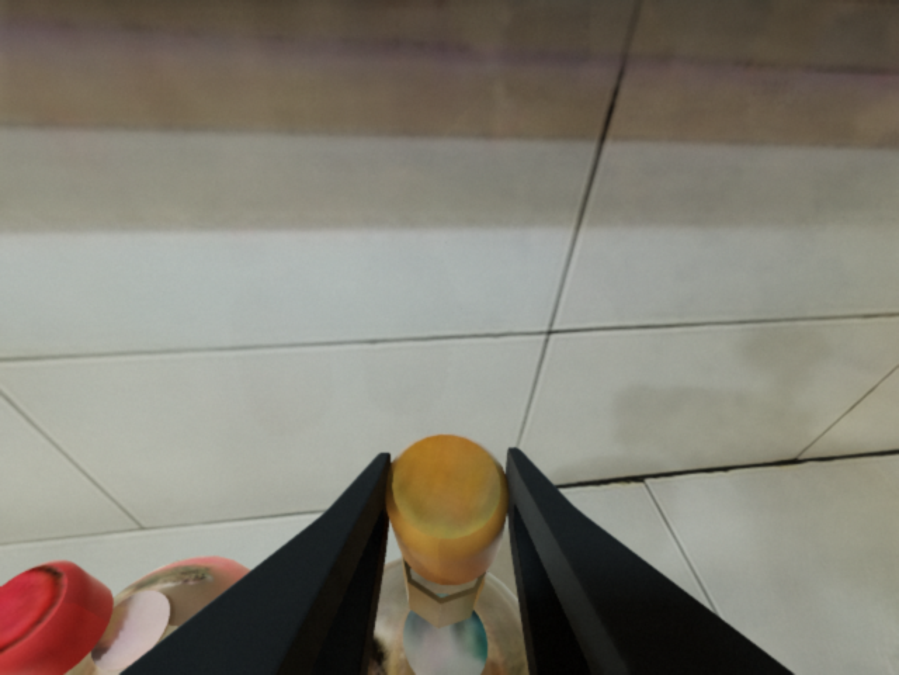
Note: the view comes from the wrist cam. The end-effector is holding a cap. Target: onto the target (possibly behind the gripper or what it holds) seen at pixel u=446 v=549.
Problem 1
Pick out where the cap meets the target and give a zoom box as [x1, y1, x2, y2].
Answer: [330, 400, 590, 660]
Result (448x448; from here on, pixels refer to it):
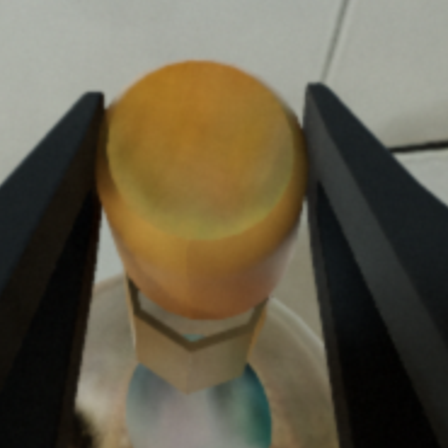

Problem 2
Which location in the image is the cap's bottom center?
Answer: [204, 215]

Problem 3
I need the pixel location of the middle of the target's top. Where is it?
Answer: [200, 258]

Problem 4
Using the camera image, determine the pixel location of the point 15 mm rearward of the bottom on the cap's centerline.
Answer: [207, 180]

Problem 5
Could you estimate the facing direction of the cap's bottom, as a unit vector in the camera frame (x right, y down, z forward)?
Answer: [-0.03, 0.72, 0.69]

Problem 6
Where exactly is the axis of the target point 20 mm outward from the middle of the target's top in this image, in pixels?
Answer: [205, 208]

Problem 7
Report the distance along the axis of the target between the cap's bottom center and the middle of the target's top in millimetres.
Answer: 3.3 mm

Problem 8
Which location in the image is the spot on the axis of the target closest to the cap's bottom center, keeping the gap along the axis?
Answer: [201, 251]

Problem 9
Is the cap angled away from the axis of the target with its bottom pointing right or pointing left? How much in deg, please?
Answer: 0 deg

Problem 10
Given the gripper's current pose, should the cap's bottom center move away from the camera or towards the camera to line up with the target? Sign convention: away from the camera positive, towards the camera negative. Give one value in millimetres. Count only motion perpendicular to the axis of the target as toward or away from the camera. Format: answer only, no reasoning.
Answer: -6.3

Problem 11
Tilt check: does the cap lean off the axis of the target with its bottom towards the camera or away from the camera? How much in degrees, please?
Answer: 3 deg away

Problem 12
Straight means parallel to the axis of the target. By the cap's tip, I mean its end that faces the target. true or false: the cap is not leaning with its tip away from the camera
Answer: false
